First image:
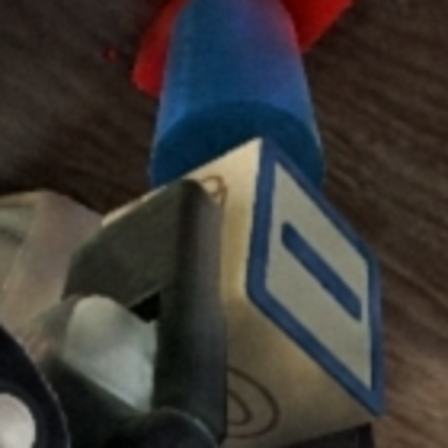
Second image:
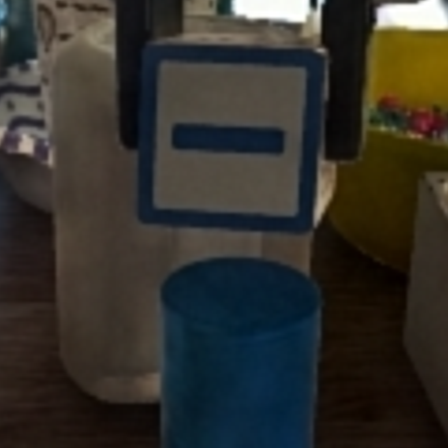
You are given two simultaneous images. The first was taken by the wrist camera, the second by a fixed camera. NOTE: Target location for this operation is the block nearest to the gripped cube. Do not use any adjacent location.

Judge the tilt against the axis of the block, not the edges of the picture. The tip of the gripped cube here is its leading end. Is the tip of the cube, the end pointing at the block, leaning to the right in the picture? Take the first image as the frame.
Yes
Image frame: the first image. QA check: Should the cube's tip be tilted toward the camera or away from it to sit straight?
The tip should be tilted 8° away from the camera.
